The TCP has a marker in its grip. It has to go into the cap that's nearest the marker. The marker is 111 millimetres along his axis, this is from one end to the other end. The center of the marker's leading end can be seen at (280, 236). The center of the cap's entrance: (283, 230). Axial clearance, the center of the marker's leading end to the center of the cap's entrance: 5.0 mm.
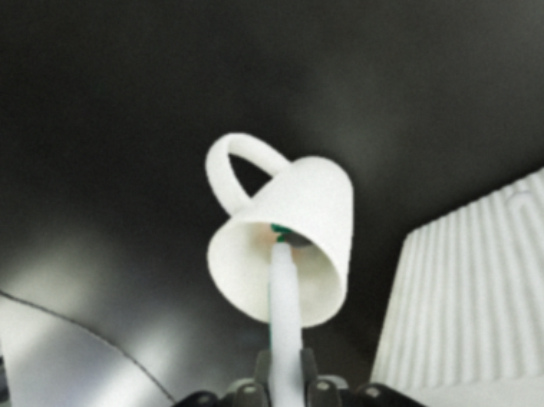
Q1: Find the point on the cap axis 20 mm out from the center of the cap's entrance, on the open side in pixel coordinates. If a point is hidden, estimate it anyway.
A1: (282, 260)
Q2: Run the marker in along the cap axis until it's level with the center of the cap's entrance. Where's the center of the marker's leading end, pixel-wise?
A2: (280, 228)
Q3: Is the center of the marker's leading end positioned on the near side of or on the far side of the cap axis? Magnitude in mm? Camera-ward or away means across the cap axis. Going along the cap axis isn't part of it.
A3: Unclear from this view: somewhere between 13.0 mm to the near side and 2.0 mm to the far side. I'd look again from closer, or from another side.
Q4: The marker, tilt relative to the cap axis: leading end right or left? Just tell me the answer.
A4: Left
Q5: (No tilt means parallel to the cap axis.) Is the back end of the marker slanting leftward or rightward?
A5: It slants rightward.
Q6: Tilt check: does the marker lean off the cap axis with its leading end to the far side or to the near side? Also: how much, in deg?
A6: 15 degrees to the far side
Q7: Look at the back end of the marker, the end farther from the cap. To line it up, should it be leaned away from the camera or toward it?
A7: Away
